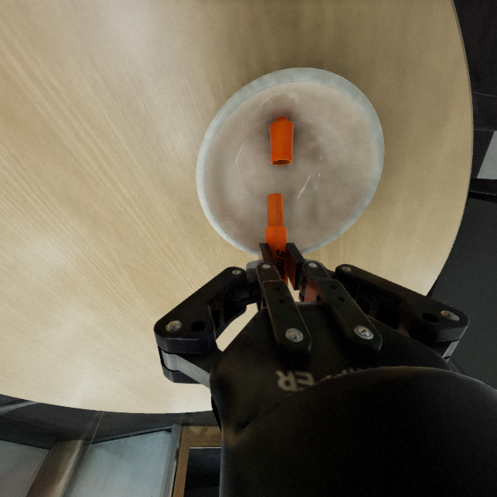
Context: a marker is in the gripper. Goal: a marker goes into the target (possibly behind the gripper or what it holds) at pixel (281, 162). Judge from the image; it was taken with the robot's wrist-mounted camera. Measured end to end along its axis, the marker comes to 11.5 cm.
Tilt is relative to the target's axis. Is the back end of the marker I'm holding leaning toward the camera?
Yes.
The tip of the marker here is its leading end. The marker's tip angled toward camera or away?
away
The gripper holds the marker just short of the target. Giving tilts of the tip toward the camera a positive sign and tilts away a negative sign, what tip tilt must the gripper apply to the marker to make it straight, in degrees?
+11°
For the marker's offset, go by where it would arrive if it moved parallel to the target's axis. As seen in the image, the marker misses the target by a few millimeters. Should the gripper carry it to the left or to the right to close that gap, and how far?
To the right, 5.3 mm
